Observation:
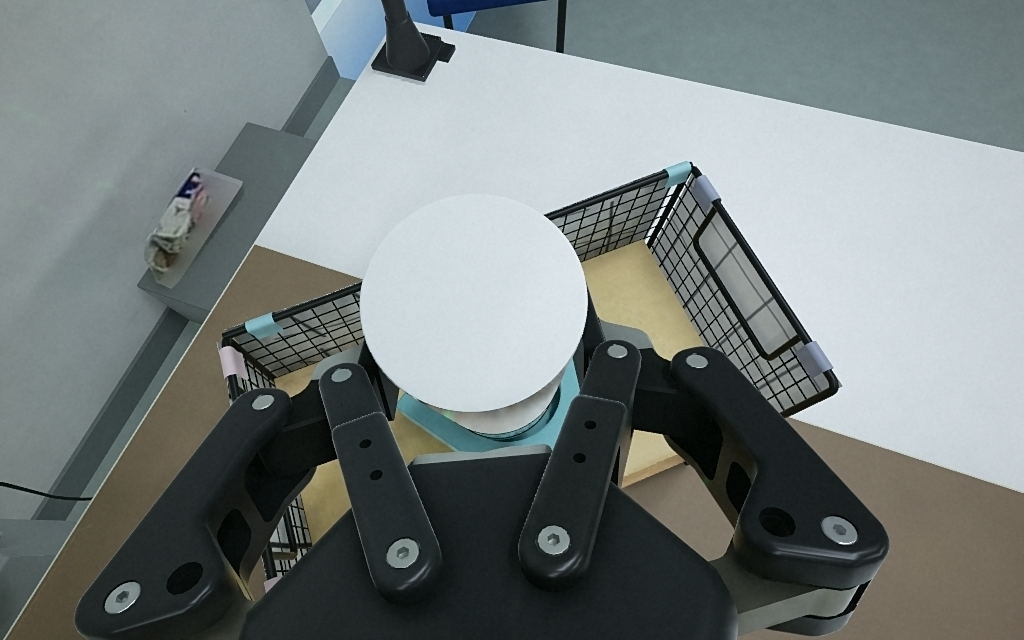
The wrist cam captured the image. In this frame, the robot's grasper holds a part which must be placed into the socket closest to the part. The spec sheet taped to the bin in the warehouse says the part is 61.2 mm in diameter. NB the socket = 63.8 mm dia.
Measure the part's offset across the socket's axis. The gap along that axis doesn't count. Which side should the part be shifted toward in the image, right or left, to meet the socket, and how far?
Right, 4.0 mm

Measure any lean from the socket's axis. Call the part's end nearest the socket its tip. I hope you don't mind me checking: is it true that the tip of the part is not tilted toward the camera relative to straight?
Yes
